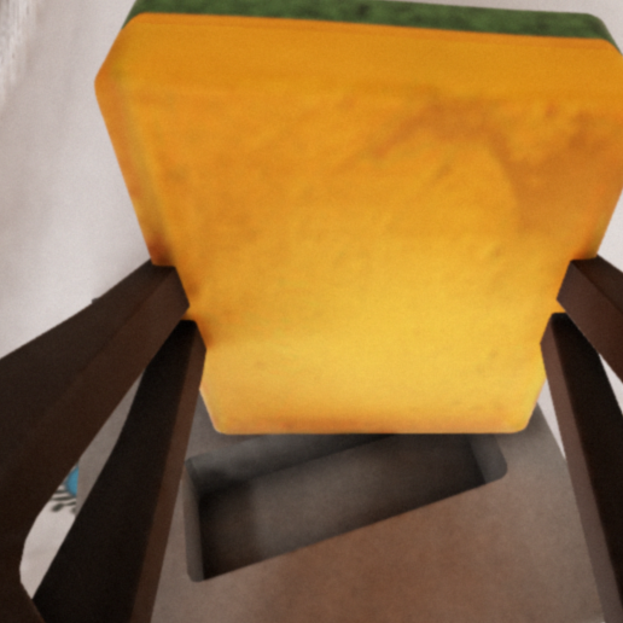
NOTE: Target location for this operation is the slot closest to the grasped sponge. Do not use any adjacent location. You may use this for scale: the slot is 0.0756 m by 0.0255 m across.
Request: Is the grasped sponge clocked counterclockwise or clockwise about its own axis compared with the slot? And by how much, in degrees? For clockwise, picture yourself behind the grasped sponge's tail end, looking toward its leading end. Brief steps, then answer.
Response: Across its leading end, its midline runs from [226, 389] to [513, 388]
Matched to the slot, that would run from [224, 430] to [501, 352]
So it's rolled about 15° clockwise
So: clockwise, 15 deg
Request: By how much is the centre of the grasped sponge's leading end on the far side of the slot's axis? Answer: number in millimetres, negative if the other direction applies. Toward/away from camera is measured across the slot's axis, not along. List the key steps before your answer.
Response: Leading end at [370, 389], slot at [345, 468]
Gap along the axis ≈ 12.4 mm
Pushed straight in, it lands at [370, 411]
Its miss has a component of 56.0 px away from the camera
Scale that way ≈ 4.29 px/mm
Offset = 56.0 / 4.29 = 13.1 mm
So: 13.1
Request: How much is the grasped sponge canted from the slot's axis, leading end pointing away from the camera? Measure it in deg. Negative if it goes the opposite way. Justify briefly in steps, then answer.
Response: Leading end at [370, 389]
50 mm back along its center line: [377, 270]
If it were straight, that would be at [375, 267]
The difference has a component of 3.3 px toward the camera
At about 4.47 px/mm, that's 3.3 / 4.47 = 0.7 mm
Its tail end leans asin(0.7 / 50) = 1° that way, so its leading end points away from the camera
So: 1
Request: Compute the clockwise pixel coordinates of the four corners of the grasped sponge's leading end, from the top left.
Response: [233, 347], [505, 346], [521, 435], [217, 437]
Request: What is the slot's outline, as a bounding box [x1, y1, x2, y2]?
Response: [180, 375, 511, 587]
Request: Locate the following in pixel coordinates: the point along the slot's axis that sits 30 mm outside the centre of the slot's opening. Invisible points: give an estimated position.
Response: [344, 413]
